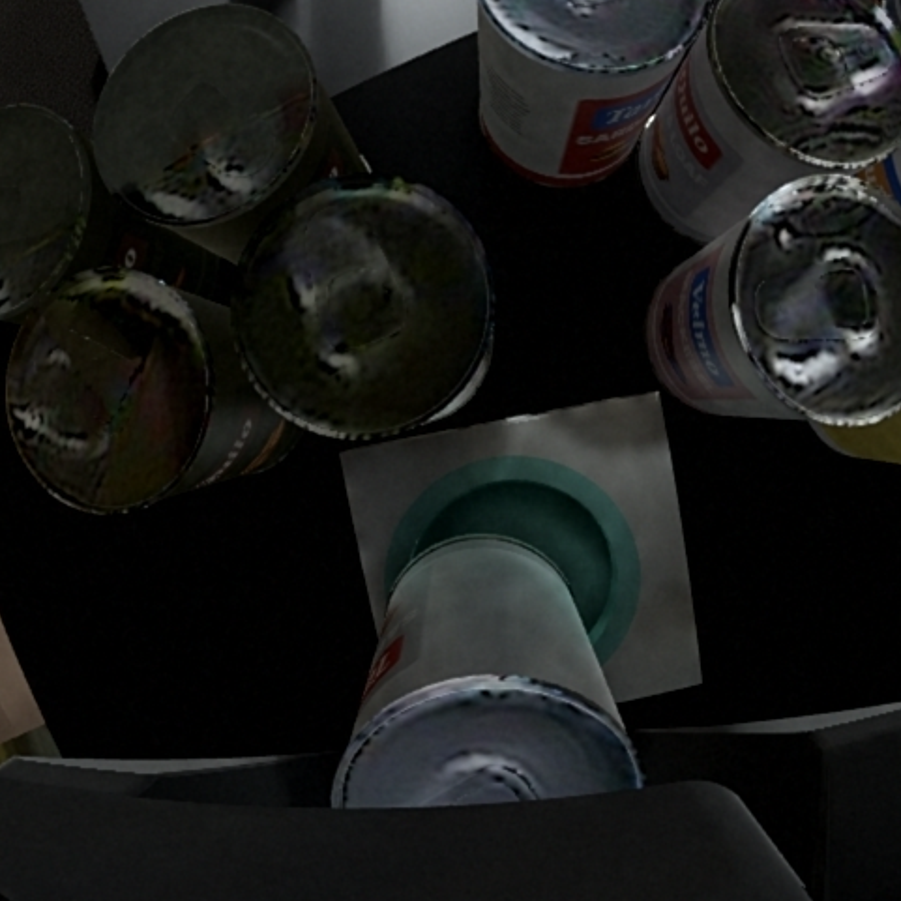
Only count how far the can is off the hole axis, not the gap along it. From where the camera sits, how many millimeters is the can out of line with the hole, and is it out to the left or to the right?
9 mm, to the left
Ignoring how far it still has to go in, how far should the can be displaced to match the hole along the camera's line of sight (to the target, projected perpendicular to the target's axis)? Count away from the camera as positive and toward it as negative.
-10 mm
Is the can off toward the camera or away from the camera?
away from the camera
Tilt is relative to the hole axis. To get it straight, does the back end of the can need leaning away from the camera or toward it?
Toward the camera
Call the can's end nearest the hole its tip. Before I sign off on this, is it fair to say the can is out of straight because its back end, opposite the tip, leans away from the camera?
Yes
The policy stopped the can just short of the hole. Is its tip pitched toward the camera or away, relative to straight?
Its tip is pitched toward the camera.
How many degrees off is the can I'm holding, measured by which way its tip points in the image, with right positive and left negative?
-2°
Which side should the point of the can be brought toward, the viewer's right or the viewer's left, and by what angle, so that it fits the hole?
The viewer's right, 2°
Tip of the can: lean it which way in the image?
Right
